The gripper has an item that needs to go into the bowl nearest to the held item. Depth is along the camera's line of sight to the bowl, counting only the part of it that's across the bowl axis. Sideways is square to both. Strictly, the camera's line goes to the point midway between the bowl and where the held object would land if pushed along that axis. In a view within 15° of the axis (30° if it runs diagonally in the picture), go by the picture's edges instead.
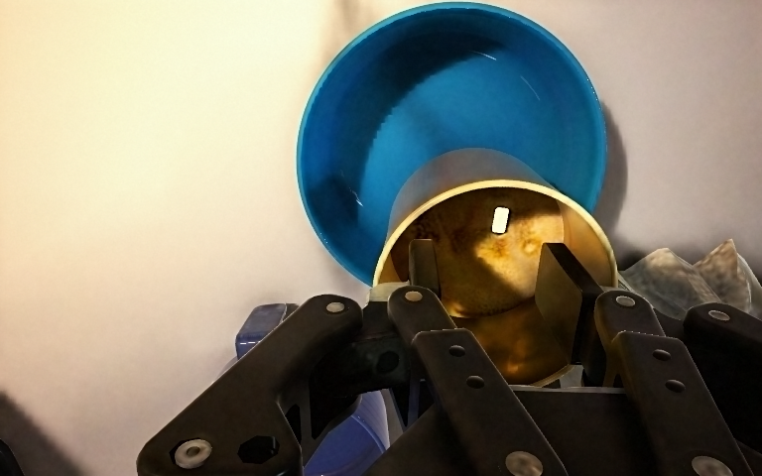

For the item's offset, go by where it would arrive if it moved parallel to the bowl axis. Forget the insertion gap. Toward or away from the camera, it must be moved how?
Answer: Toward the camera
